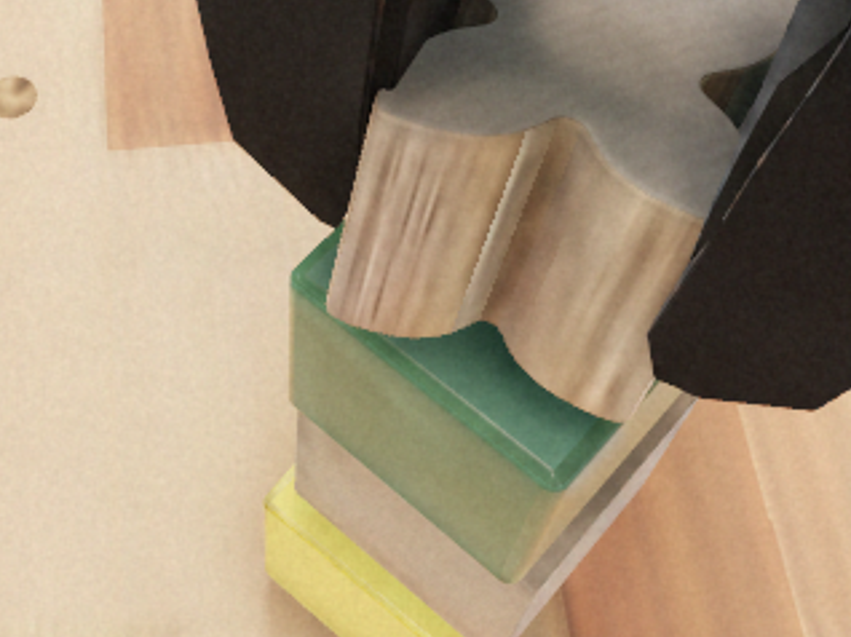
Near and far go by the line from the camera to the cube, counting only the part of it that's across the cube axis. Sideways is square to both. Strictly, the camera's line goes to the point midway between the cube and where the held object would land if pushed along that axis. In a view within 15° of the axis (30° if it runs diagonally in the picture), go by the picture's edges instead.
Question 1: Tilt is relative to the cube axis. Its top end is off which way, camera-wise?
Away from the camera.

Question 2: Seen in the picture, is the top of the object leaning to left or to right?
right

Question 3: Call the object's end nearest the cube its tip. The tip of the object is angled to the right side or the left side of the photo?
It is angled to the left side.

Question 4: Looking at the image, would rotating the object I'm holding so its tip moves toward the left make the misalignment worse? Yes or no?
Yes

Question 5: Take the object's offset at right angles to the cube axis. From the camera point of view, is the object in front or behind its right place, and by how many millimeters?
In front, 3.0 mm

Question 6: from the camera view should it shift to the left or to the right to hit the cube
to the right

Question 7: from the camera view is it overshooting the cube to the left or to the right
to the left

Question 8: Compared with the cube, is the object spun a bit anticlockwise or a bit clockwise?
anticlockwise

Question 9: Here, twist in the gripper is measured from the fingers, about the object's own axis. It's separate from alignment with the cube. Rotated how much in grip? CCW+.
+7°

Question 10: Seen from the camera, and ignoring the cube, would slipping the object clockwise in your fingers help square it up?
Yes

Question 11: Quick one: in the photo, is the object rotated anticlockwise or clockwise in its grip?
It's rotated anticlockwise in its grip.
